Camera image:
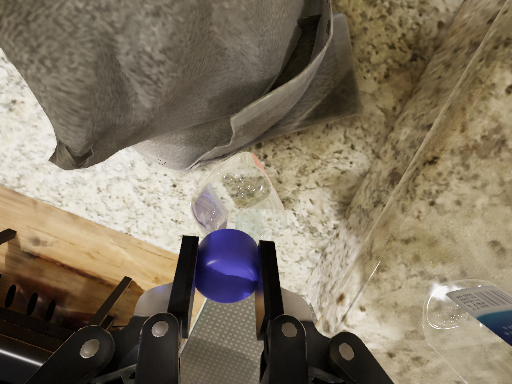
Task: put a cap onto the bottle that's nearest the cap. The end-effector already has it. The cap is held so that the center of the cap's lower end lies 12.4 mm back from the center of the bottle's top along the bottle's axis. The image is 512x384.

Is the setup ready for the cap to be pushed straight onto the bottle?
Not yet. Swing the cap's back end 13 degrees toward the camera, pivoting on its leading end. Shift the cap 4 mm right and 2 mm toward the camera. Then push it straight on.
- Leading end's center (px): x=228, y=253
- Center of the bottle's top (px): x=237, y=240
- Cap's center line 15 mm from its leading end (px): x=227, y=275
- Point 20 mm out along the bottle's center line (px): x=237, y=256
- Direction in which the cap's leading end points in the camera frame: [-0.05, -0.45, 0.89]
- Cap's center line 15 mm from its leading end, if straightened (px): x=226, y=268
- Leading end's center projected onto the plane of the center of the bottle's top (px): x=229, y=243
